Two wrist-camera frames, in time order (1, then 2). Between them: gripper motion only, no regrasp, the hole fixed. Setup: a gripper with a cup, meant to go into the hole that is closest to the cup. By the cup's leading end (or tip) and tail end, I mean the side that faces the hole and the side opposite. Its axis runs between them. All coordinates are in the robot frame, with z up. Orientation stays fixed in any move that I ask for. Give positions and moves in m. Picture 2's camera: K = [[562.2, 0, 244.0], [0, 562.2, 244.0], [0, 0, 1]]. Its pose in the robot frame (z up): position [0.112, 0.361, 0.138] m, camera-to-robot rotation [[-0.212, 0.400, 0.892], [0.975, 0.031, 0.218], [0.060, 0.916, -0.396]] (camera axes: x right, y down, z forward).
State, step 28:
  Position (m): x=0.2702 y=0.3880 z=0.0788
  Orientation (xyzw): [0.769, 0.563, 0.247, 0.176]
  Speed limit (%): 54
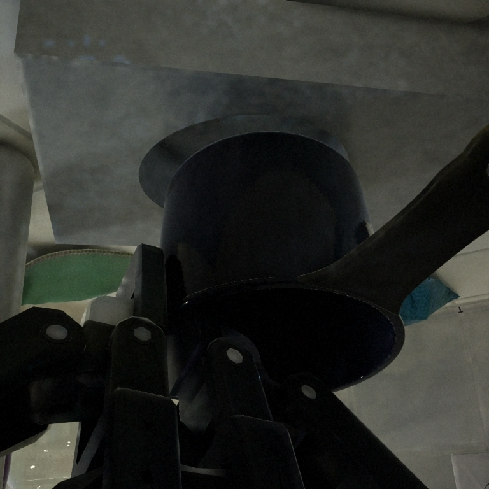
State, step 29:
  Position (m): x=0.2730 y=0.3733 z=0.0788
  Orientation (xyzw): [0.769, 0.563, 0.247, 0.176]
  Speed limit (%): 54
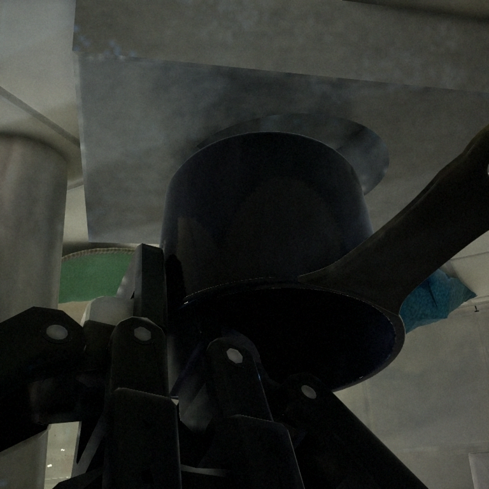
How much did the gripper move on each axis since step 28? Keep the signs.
x=0.0028 y=-0.0147 z=0.0000

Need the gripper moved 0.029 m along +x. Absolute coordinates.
x=0.3020 y=0.3733 z=0.0788
